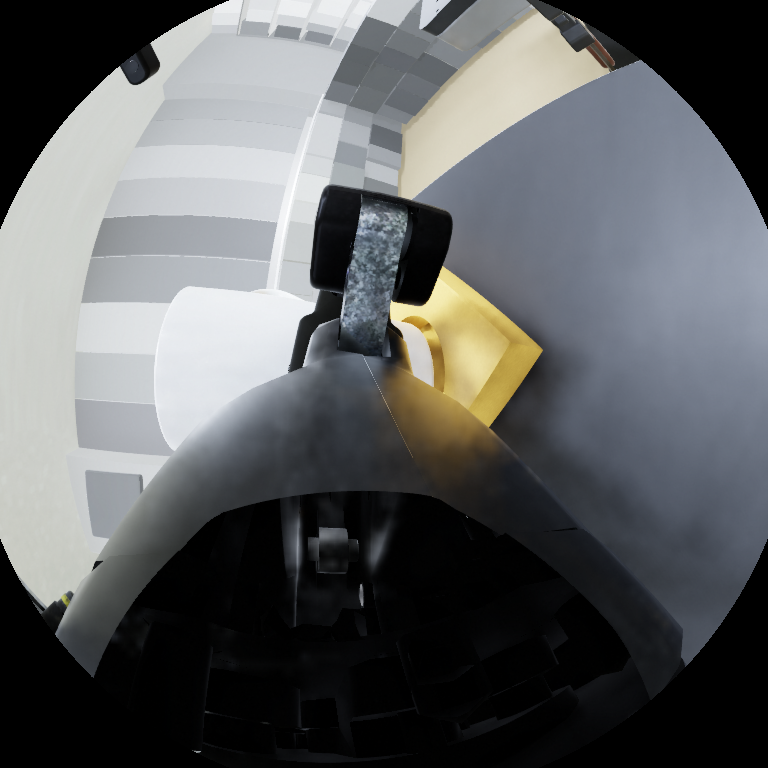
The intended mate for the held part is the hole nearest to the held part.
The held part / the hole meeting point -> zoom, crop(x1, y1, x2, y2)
crop(100, 200, 520, 620)
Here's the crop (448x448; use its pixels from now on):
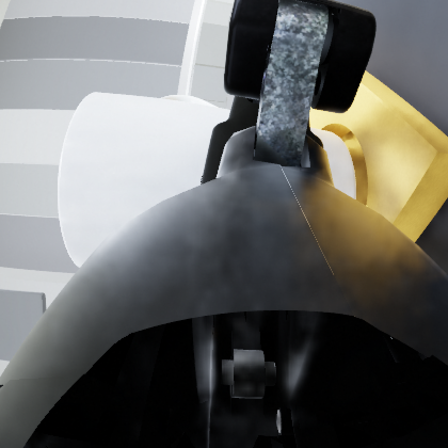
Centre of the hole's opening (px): (327, 189)
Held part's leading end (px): (324, 194)
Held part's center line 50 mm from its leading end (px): (235, 189)
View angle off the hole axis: 60 degrees
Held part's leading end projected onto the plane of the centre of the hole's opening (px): (327, 194)
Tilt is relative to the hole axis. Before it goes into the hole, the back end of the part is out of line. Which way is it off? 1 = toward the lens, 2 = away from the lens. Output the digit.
2
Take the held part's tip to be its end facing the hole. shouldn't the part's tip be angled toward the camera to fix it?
no
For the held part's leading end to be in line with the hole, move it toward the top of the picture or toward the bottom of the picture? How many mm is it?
Up, 3.3 mm
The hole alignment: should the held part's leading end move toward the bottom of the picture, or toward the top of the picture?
Up
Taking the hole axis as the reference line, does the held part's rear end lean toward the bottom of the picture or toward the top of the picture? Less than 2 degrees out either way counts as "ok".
ok
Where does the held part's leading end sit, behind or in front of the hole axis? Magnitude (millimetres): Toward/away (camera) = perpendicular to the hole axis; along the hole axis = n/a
In front, 1.2 mm
